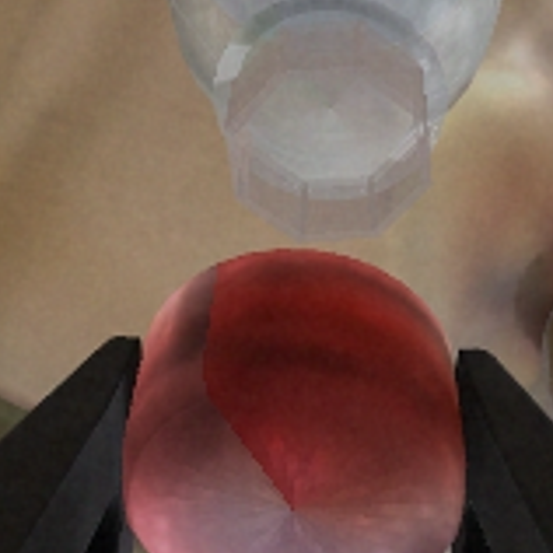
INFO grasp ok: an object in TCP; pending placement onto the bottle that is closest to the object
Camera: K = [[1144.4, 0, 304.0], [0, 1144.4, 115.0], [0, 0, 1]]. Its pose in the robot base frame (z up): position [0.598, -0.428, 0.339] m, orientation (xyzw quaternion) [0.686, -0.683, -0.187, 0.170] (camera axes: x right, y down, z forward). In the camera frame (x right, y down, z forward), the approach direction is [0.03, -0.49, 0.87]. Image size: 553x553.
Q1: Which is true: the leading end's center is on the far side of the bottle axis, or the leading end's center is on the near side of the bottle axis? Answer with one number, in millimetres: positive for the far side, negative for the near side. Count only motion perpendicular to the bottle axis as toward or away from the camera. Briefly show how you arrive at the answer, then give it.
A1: Leading end at (298, 378), bottle at (328, 158)
Gap along the axis ≈ 33.7 mm
Pushed straight on, it lands at (306, 197)
Its miss has a component of 39.5 px to the far side
Scale that way ≈ 6.67 px/mm
Offset = 39.5 / 6.67 = 5.9 mm
=> 5.9

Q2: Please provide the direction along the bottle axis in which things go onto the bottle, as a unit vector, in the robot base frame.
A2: [0.00, 0.00, -1.00]

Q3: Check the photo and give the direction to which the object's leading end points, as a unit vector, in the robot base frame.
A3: [-0.01, 0.01, -1.00]

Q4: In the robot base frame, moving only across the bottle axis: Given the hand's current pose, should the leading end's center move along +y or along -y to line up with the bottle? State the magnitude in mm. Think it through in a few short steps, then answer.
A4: Move right ≈ 2.7 mm, along [-0.02, -1.00, 0.00]
Move to the far side ≈ -5.9 mm, along [-1.00, 0.02, 0.00]
y: 2.7 × -1.0 + -5.9 × 0.02 = -2.8 mm
=> -y, 2.8 mm

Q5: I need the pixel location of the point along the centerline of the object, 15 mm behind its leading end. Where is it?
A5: (294, 491)

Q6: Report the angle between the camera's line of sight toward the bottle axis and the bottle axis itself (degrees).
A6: 31 degrees

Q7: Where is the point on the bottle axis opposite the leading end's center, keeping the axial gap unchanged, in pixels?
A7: (325, 334)
